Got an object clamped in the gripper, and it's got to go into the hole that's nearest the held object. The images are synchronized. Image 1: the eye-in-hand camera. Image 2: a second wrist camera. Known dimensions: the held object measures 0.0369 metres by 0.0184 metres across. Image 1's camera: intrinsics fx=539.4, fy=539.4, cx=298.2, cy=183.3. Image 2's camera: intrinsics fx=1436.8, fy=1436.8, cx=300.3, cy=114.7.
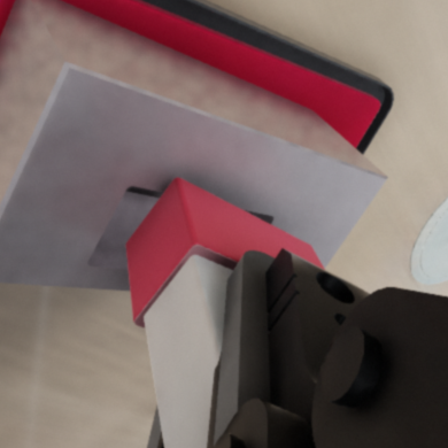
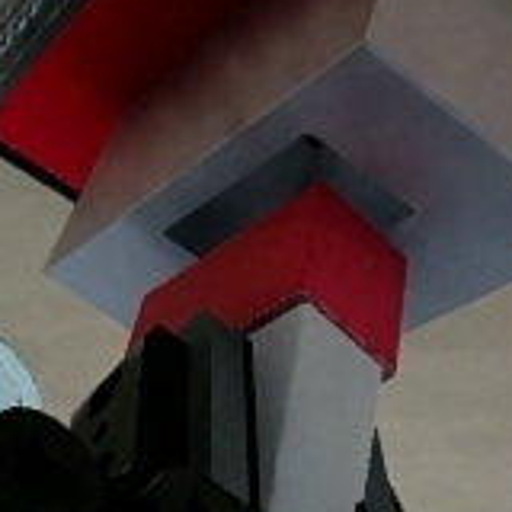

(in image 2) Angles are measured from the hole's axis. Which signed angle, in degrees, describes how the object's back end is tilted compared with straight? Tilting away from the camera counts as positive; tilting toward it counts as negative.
-13°
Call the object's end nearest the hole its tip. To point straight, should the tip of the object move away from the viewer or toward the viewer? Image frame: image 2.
toward
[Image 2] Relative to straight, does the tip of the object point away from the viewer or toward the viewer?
away
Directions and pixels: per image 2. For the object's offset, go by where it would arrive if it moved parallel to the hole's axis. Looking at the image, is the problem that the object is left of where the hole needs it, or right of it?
It's right of it.
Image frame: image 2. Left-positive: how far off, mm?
-1 mm
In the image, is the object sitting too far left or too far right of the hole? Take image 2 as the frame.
Right
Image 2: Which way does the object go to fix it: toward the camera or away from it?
Toward the camera, 6 mm.
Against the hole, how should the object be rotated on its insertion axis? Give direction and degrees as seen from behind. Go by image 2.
Anticlockwise 7°
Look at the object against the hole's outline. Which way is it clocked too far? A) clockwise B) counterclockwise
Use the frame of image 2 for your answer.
A
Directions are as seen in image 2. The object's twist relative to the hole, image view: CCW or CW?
CW
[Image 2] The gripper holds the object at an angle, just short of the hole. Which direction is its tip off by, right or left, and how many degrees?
Left, 5 degrees
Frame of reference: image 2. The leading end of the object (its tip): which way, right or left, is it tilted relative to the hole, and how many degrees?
Left, 5°
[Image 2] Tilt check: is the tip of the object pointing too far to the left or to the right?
left
